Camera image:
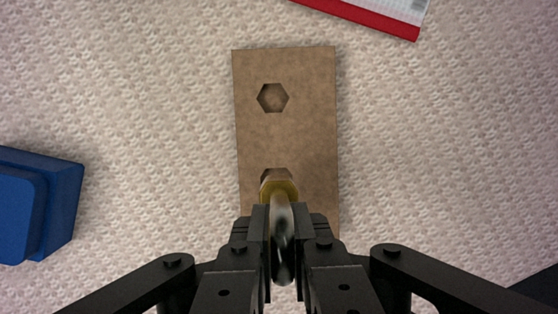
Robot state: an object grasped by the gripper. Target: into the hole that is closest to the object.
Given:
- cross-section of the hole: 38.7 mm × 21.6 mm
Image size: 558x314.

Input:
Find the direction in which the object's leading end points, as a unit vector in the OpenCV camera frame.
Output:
[-0.02, -0.04, 1.00]
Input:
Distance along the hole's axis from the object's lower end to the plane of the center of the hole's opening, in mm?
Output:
Hard to tell when looking along the axis: about 29 to 56 mm. A look from the side would help.
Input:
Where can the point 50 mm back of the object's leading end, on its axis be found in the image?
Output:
(280,227)
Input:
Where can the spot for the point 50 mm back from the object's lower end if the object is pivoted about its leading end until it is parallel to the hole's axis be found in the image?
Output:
(281,238)
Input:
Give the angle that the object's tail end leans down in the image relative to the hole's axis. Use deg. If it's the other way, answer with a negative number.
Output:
-5
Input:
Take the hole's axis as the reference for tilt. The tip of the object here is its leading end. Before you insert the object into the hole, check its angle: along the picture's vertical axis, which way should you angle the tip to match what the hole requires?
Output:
Up
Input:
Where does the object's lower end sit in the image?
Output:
(278,207)
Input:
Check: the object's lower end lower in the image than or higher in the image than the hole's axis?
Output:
Higher
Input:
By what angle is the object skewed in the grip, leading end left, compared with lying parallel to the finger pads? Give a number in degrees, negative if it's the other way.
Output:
1
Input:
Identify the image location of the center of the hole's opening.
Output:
(277,196)
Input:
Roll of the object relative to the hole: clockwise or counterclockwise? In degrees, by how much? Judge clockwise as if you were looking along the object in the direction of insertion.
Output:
Clockwise, 1 deg
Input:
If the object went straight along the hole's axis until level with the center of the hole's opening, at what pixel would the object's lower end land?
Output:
(276,189)
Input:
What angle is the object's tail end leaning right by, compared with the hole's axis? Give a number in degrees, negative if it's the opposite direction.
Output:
-1
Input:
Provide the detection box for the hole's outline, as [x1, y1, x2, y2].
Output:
[260, 167, 294, 225]
